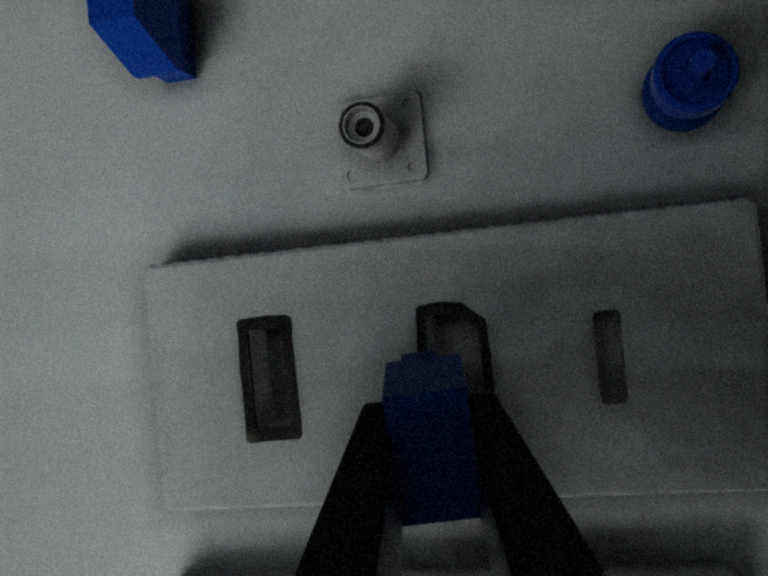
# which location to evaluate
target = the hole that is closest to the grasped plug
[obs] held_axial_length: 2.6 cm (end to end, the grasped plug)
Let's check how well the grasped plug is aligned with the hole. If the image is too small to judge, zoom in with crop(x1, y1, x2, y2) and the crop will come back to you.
crop(290, 270, 580, 560)
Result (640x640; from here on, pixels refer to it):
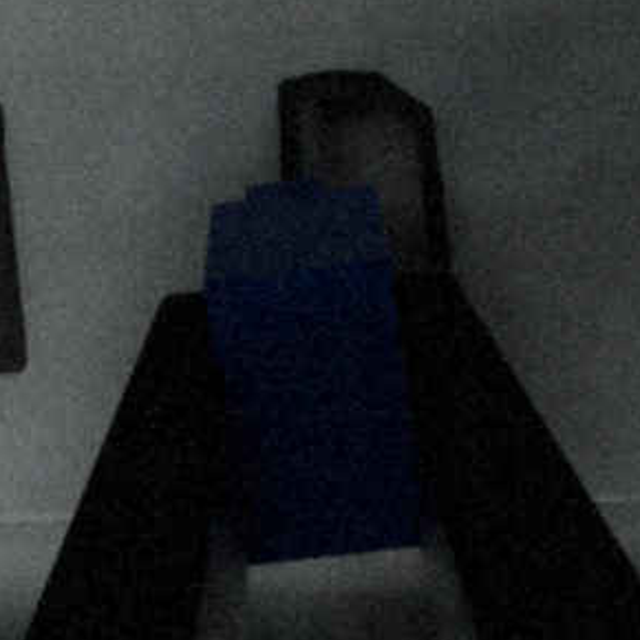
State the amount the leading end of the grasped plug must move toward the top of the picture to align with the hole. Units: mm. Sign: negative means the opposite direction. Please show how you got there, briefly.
Leading end at [309, 274], hole at [360, 205]
Gap along the axis ≈ 4.5 mm
Pushed straight in, it lands at [317, 267]
Its miss has a component of 63.6 px toward the bottom of the picture
Scale that way ≈ 11.85 px/mm
Offset = 63.6 / 11.85 = 5.4 mm
=> 5.4
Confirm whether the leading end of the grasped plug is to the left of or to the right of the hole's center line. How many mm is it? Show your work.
Leading end at [309, 274], hole at [360, 205]
Gap along the axis ≈ 4.5 mm
Pushed straight in, it lands at [317, 267]
Its miss has a component of 43.3 px to the left
Scale that way ≈ 11.77 px/mm
Offset = 43.3 / 11.77 = 3.7 mm
=> 3.7 mm left
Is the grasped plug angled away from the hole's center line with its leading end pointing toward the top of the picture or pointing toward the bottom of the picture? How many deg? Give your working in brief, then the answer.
Leading end at [309, 274]
20 mm back along its center line: [315, 378]
If it were straight, that would be at [262, 314]
The difference has a component of 64.4 px toward the bottom of the picture
At about 14.17 px/mm, that's 64.4 / 14.17 = 4.5 mm
Its back end leans asin(4.5 / 20) = 13° that way, so its leading end points toward the top of the picture
=> 13° up
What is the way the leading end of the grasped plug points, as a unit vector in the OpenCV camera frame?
[0.04, -0.23, 0.97]
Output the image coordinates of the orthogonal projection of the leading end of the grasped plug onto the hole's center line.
[353, 210]
